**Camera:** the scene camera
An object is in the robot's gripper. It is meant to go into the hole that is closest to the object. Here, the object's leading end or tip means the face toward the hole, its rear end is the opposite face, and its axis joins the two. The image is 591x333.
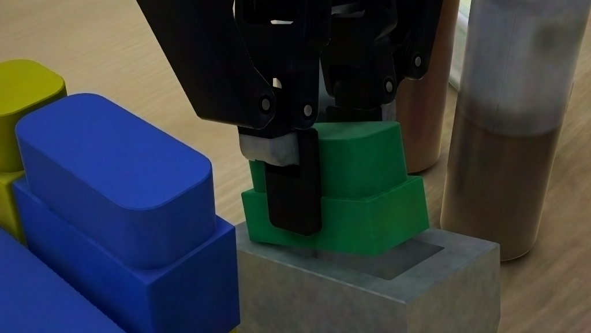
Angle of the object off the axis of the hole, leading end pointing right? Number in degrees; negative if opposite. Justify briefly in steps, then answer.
Leading end at [336, 234]
30 mm back along its center line: [322, 154]
If it were straight, that would be at [330, 156]
The difference has a component of 7.8 px left
At about 2.79 px/mm, that's 7.8 / 2.79 = 2.8 mm
Its rear end leans asin(2.8 / 30) = 5° that way, so its leading end points right
Answer: 5
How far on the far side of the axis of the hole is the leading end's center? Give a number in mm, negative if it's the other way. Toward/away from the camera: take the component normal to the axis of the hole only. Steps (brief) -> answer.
Leading end at [336, 234], hole at [347, 243]
Gap along the axis ≈ 4.7 mm
Pushed straight in, it lands at [337, 245]
Its miss has a component of 1.6 px toward the camera
Scale that way ≈ 1.05 px/mm
Offset = 1.6 / 1.05 = 1.5 mm
Answer: -1.5
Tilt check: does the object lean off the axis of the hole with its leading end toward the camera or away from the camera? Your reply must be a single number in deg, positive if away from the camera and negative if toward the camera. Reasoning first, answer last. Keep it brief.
If it were straight, the object would be seen about 68° from end-on
It's seen about 74° from end-on
Its rear end leans 74 - 68 = 6° away from the camera, so its leading end points toward the camera
Answer: -6
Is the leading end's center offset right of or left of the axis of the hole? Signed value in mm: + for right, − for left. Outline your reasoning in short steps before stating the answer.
Leading end at [336, 234], hole at [347, 243]
Gap along the axis ≈ 4.7 mm
Pushed straight in, it lands at [337, 245]
Its miss has a component of 10.1 px left
Scale that way ≈ 2.7 px/mm
Offset = 10.1 / 2.7 = 3.7 mm
Answer: -3.7
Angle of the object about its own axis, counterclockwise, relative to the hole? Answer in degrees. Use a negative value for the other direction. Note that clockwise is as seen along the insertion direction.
0
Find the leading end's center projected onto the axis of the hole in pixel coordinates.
[346, 231]
